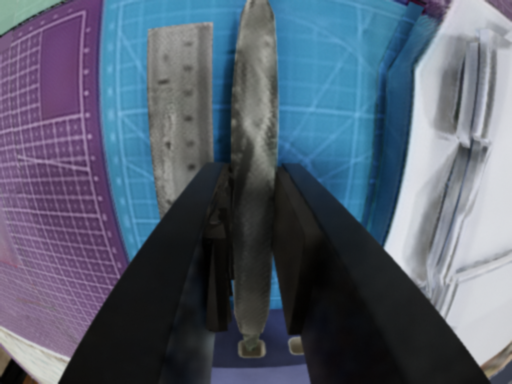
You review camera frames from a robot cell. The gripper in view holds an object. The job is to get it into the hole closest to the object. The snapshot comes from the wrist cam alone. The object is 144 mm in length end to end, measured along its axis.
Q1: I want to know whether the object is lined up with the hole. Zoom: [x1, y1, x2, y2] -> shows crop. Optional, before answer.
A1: [200, 274, 310, 384]
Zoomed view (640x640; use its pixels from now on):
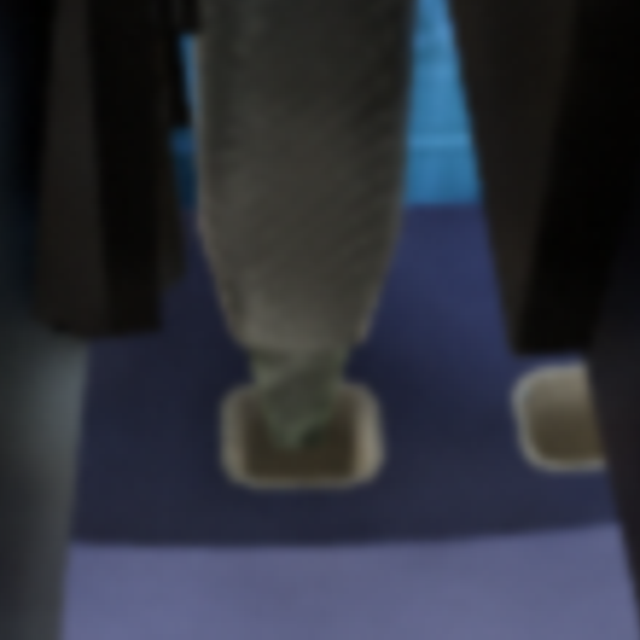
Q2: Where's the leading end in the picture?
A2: (297, 446)
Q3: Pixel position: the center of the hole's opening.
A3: (300, 433)
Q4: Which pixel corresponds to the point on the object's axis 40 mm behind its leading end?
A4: (300, 83)
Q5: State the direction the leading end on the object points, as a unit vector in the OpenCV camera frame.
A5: [-0.02, 0.97, 0.25]
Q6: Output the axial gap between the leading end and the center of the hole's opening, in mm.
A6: 5.4 mm
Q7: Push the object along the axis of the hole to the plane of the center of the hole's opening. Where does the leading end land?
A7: (297, 475)
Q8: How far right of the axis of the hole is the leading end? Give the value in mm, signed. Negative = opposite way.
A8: -0.3
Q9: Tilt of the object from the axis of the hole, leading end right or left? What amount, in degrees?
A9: left, 0.3°
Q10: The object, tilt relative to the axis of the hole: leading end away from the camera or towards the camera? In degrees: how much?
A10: towards, 7.1°
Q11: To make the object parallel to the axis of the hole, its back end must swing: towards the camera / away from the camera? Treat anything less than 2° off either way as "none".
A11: towards
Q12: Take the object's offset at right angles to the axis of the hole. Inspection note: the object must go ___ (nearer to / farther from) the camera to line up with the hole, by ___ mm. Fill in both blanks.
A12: Farther from, 4.5 mm
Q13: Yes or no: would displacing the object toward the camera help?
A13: No
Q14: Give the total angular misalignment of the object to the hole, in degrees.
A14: 7.2°
